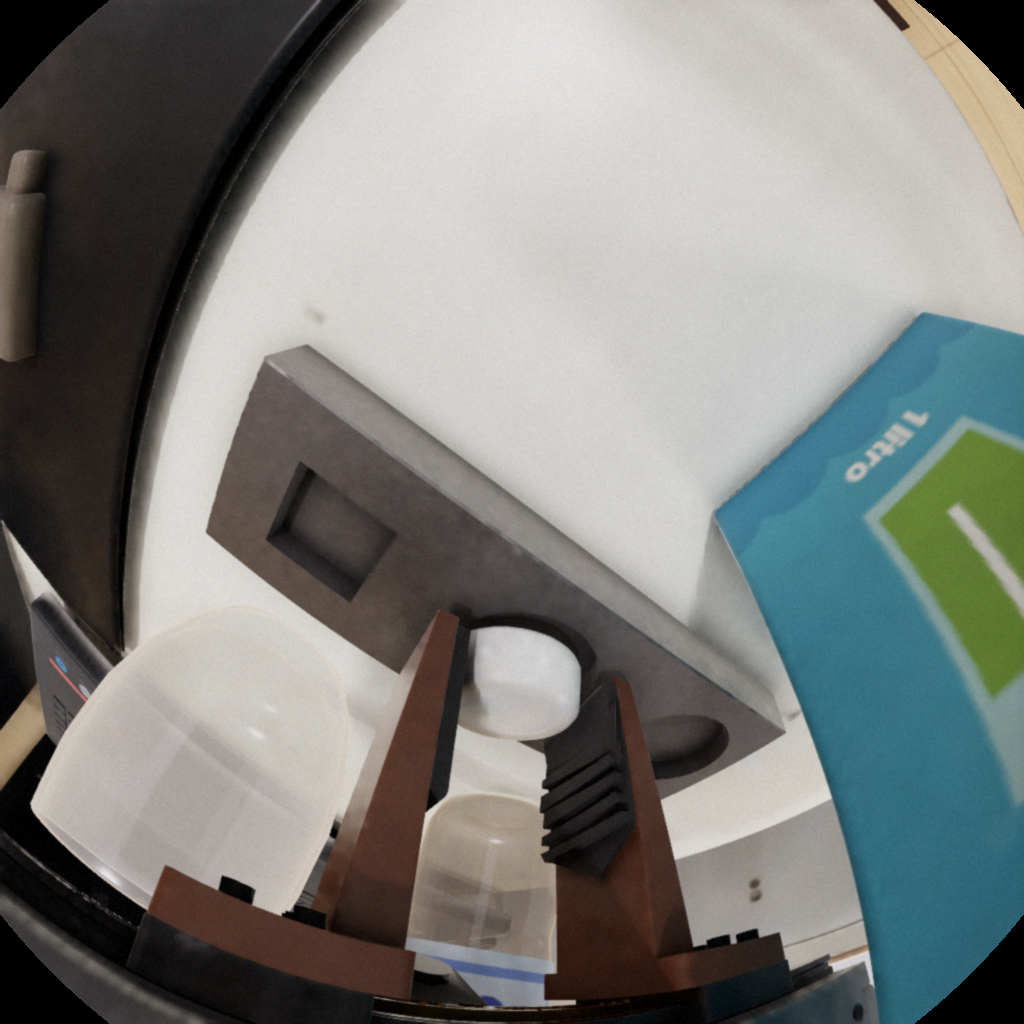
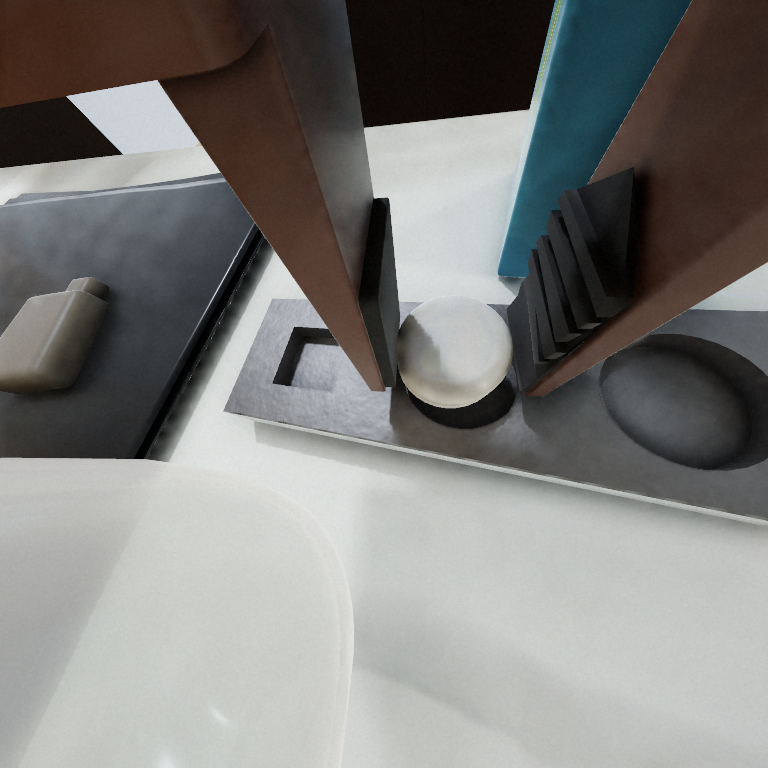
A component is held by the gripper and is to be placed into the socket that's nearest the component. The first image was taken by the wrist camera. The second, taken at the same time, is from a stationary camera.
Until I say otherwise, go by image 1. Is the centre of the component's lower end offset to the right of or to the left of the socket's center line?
left

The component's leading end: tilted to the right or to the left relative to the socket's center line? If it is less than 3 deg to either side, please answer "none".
none

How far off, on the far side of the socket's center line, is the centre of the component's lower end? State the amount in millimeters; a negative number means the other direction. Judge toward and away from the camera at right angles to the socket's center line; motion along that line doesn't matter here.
-4

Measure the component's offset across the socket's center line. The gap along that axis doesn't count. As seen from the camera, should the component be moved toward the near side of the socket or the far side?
far

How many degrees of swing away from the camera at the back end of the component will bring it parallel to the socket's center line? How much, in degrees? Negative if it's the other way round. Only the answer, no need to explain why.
-9.4

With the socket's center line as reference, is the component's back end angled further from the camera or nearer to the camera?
further
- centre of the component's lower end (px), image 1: [511, 667]
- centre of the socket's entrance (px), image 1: [522, 669]
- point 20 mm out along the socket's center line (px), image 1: [510, 736]
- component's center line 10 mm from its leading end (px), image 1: [506, 705]
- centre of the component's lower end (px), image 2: [447, 358]
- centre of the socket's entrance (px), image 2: [460, 372]
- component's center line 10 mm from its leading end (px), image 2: [451, 346]
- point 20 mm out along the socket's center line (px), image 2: [465, 339]
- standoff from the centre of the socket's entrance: 4 mm
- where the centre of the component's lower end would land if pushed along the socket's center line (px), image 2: [447, 364]
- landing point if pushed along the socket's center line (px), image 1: [513, 655]

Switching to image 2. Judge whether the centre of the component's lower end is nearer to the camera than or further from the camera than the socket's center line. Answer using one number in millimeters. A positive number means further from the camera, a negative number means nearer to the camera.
+3

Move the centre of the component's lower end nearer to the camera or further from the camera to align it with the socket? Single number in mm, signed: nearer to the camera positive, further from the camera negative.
+3
